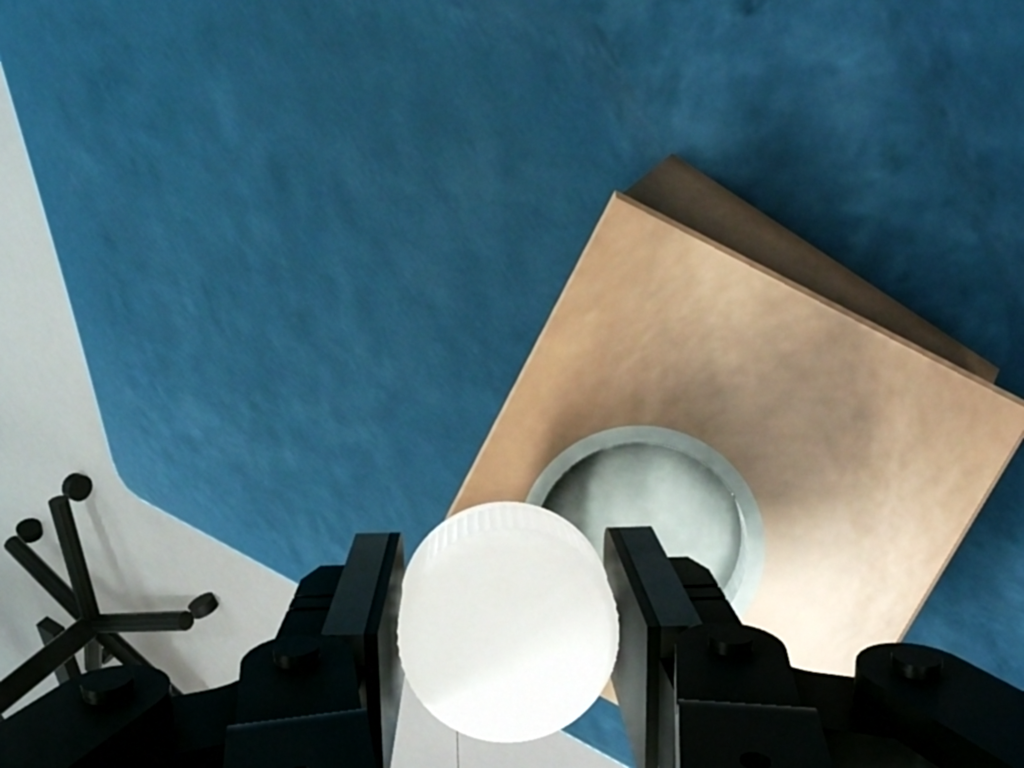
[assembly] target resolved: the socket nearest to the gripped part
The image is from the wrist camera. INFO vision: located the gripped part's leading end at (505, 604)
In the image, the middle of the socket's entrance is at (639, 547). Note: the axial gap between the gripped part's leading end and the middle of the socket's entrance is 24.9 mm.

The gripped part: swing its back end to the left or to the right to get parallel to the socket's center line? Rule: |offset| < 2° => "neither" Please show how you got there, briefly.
Leading end at (505, 604)
10 mm back along its center line: (508, 626)
If it were straight, that would be at (498, 627)
The difference has a component of 9.6 px to the right
At about 7.0 px/mm, that's 9.6 / 7.0 = 1.4 mm
Its back end leans asin(1.4 / 10) = 8° that way, so its leading end points to the left
Answer: left
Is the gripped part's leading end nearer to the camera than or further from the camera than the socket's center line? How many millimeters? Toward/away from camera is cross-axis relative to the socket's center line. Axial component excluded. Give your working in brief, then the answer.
Leading end at (505, 604), socket at (639, 547)
Gap along the axis ≈ 24.9 mm
Pushed straight in, it lands at (519, 559)
Its miss has a component of 25.6 px further from the camera
Scale that way ≈ 5.56 px/mm
Offset = 25.6 / 5.56 = 4.6 mm
Answer: further, 4.6 mm
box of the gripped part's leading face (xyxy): [400, 501, 609, 705]
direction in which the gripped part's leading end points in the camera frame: [-0.05, -0.10, 0.99]
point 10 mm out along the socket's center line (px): (641, 563)
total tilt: 8°
